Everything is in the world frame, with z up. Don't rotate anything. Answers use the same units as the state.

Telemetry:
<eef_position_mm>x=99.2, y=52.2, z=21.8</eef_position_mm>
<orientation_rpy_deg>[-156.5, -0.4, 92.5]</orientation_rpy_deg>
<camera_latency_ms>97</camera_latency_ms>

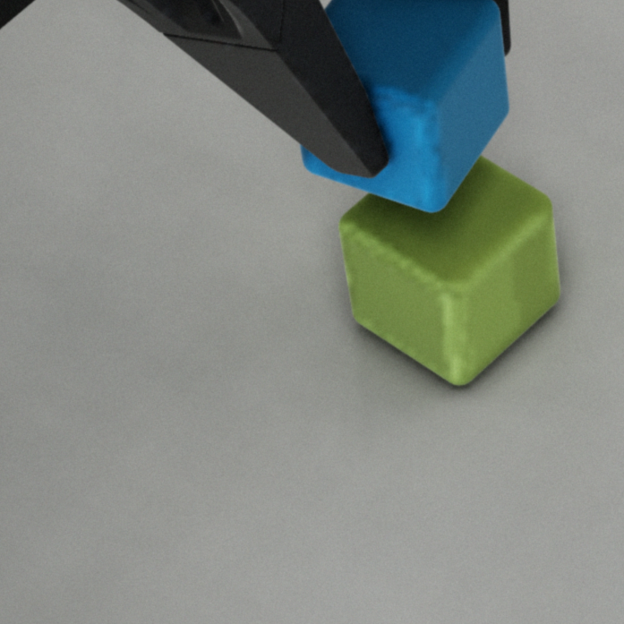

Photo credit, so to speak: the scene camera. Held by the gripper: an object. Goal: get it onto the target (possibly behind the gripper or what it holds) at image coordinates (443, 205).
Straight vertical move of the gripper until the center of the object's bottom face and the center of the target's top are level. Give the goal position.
x=99.2, y=52.2, z=11.2
